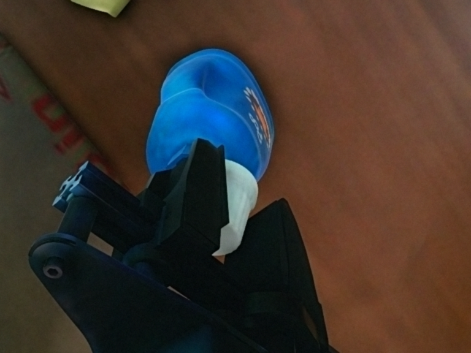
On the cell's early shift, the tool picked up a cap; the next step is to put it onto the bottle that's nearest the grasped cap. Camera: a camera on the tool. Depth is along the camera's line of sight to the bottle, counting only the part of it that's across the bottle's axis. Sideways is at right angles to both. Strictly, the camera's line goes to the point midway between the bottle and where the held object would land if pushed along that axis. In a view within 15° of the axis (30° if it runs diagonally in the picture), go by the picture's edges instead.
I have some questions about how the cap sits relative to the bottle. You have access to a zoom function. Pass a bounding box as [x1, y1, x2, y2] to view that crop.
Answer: [100, 70, 310, 280]
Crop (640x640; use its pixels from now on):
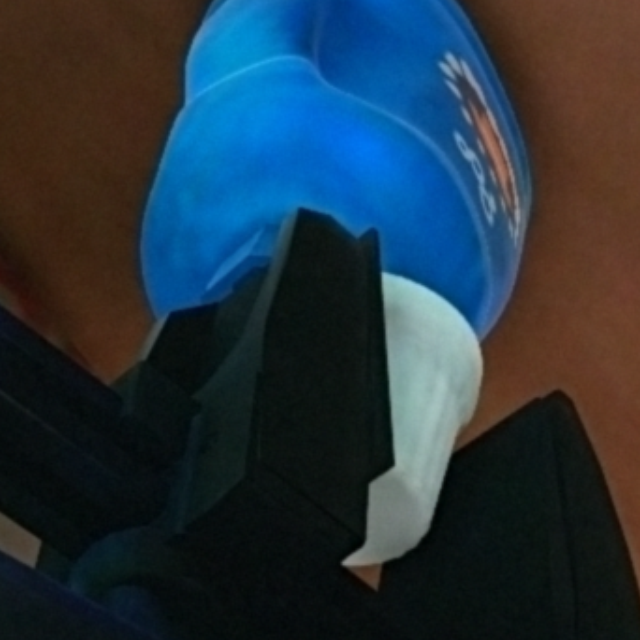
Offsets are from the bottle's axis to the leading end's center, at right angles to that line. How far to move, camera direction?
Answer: 4.6 mm away from the camera.
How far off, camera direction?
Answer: 4.6 mm too close to the camera.
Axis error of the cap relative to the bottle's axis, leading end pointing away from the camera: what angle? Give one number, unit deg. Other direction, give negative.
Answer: -23.7
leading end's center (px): (371, 349)
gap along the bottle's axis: 5.7 mm
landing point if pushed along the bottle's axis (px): (376, 332)
